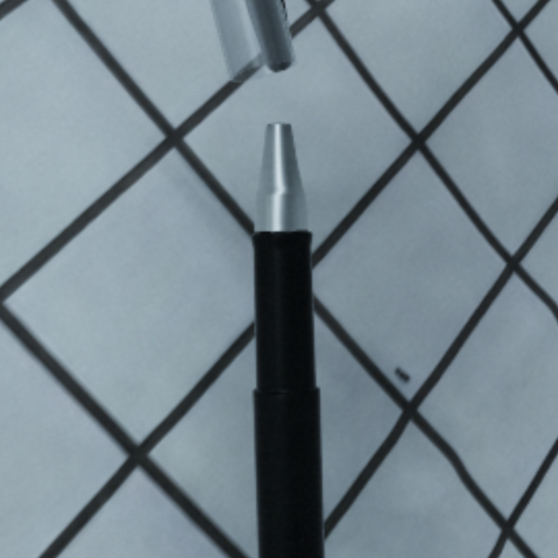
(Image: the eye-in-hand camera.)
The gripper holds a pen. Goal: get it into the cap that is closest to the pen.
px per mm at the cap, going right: 7.2
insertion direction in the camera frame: [-0.25, -0.97, 0.06]

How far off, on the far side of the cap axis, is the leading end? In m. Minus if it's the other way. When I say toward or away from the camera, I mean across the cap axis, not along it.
0.0024
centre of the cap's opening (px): (263, 71)

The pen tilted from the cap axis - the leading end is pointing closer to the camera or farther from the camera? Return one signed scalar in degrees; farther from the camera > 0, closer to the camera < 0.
1
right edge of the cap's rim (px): (295, 63)
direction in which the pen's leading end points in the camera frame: [-0.03, -1.00, 0.09]

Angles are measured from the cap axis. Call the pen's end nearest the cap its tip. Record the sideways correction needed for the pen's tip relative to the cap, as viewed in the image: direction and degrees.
Left, 13°

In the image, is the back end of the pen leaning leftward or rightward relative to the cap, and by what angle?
Leftward, 13°
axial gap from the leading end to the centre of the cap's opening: 0.0073 m
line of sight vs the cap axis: 80°
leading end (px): (278, 123)
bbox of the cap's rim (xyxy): [231, 61, 294, 80]
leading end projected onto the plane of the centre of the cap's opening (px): (265, 73)
